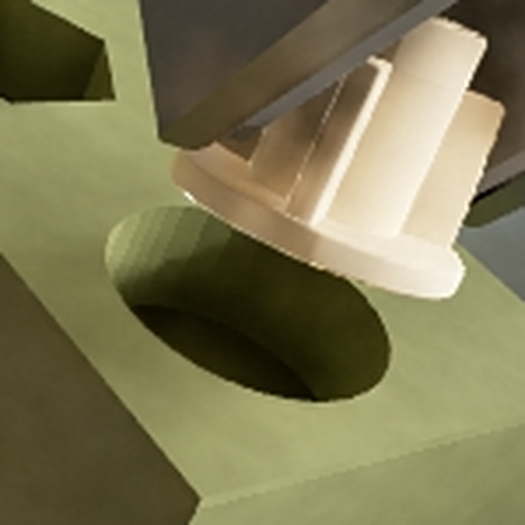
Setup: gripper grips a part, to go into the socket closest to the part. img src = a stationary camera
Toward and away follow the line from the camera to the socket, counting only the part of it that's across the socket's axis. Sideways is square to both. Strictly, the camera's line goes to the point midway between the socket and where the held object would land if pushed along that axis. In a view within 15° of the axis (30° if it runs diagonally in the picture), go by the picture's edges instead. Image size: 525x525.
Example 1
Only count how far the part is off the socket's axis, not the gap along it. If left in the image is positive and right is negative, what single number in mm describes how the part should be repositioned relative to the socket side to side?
+1.8 mm
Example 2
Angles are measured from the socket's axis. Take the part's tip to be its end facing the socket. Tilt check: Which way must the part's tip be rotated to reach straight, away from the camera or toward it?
The tip must be rotated 17° away from the camera.
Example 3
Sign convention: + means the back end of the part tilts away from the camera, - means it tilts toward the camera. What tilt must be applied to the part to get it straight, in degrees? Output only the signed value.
-17
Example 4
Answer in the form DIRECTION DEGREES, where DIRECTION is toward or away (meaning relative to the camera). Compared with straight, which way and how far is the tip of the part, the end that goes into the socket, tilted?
toward 17
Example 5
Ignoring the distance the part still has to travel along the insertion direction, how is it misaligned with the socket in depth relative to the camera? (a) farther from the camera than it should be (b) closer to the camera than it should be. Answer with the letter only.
b
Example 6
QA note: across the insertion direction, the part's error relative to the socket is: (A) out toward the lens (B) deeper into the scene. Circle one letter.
A
